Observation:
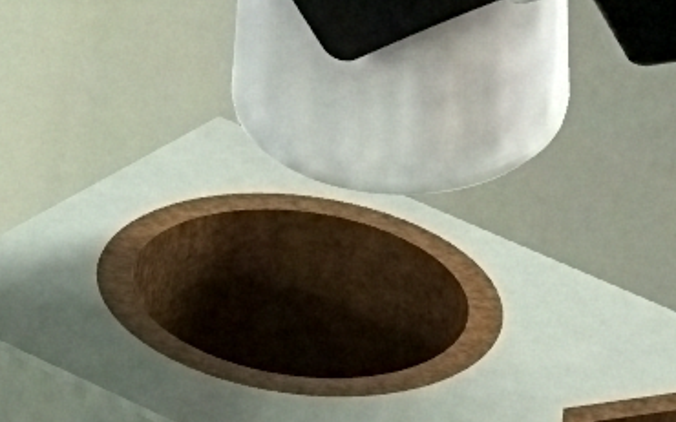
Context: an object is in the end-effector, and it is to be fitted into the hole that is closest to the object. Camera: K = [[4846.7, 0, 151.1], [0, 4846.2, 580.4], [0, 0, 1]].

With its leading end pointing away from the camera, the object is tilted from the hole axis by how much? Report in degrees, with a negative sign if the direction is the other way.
6

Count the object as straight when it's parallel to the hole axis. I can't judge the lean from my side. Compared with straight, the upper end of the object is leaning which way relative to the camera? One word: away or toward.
toward

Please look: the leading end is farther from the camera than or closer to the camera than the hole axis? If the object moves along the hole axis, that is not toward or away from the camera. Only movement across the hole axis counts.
farther

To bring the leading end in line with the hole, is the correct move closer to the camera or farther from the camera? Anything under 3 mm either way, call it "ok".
ok
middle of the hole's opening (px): x=300, y=291
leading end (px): x=399, y=111
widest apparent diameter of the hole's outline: 340 px
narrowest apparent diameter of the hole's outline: 164 px
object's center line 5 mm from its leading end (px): x=400, y=70
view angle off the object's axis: 57°
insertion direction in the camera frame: [-0.10, 0.84, 0.54]
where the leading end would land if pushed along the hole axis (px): x=373, y=293
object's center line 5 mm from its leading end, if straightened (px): x=405, y=68
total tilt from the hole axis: 9°
